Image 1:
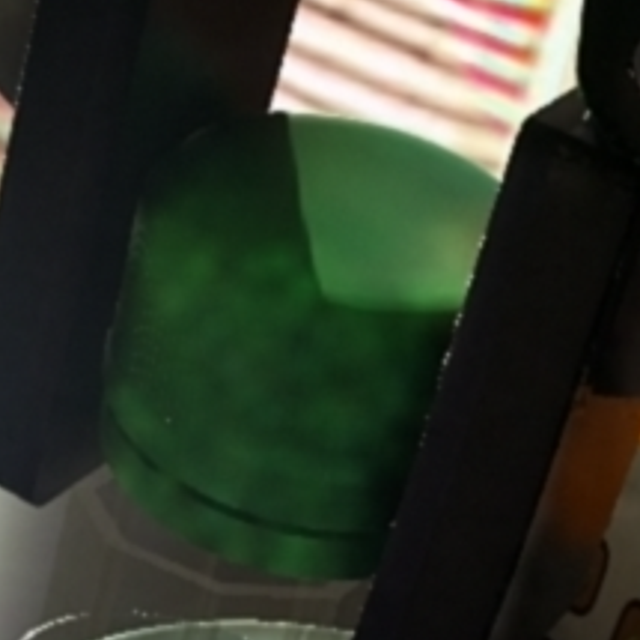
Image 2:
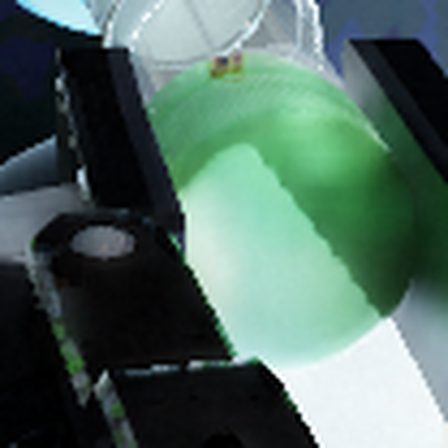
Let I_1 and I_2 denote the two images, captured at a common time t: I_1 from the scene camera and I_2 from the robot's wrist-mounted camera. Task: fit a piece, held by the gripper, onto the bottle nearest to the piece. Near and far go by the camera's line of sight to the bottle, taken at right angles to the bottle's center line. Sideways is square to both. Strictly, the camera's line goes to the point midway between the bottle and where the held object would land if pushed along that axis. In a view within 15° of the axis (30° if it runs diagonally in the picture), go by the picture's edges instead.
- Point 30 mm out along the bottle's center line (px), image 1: (340, 82)
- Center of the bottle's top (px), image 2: (253, 128)
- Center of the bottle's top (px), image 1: (228, 521)

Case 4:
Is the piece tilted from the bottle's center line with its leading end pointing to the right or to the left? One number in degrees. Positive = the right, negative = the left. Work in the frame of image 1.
1

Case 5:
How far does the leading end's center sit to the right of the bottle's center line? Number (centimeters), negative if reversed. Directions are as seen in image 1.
0.28
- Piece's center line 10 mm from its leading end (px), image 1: (322, 325)
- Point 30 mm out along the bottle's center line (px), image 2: (348, 313)
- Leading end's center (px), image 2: (244, 171)
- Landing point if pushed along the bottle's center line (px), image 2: (230, 141)
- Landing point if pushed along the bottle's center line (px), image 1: (269, 531)

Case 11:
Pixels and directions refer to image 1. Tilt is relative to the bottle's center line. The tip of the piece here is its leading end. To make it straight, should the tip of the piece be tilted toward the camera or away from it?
The tip should be tilted 13° toward the camera.
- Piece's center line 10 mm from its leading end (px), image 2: (266, 209)
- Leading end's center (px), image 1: (290, 453)
